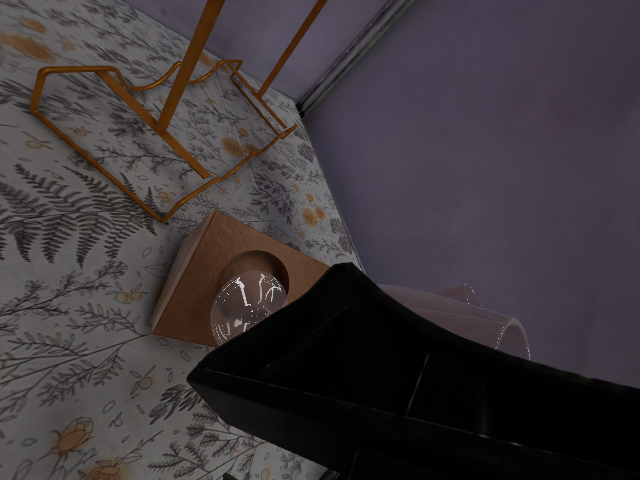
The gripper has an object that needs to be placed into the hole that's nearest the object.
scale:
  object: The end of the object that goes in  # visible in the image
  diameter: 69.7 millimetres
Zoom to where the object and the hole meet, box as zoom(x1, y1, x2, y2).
zoom(140, 210, 320, 390)
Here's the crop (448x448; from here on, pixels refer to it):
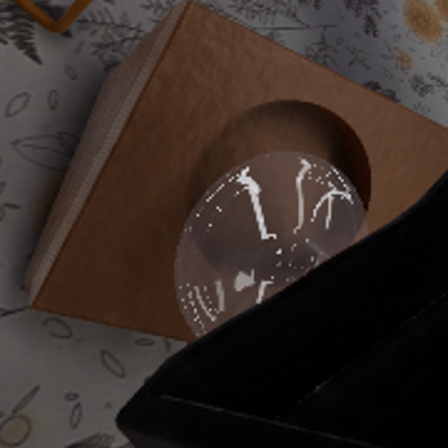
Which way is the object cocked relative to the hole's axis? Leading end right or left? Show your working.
Leading end at (280, 253)
20 mm back along its center line: (308, 264)
If it were straight, that would be at (299, 271)
The difference has a component of 9.1 px right
At about 3.12 px/mm, that's 9.1 / 3.12 = 2.9 mm
Its tail end leans asin(2.9 / 20) = 8° that way, so its leading end points left
Final answer: left
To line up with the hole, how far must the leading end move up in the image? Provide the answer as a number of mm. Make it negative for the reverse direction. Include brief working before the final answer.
Leading end at (280, 253), hole at (286, 193)
Gap along the axis ≈ 26.5 mm
Pushed straight in, it lands at (258, 234)
Its miss has a component of 36.7 px down in the image
Scale that way ≈ 2.59 px/mm
Offset = 36.7 / 2.59 = 14.2 mm
Final answer: +14.2
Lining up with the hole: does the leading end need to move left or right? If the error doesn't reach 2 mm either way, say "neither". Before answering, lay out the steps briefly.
Leading end at (280, 253), hole at (286, 193)
Gap along the axis ≈ 26.5 mm
Pushed straight in, it lands at (258, 234)
Its miss has a component of 28.5 px left
Scale that way ≈ 2.63 px/mm
Offset = 28.5 / 2.63 = 10.8 mm
Final answer: right
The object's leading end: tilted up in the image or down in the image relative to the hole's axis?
down
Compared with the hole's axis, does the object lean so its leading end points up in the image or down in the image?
down
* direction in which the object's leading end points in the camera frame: [-0.65, 0.04, 0.76]
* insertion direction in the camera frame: [-0.54, -0.03, 0.84]
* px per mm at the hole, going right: 2.6
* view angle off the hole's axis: 22°
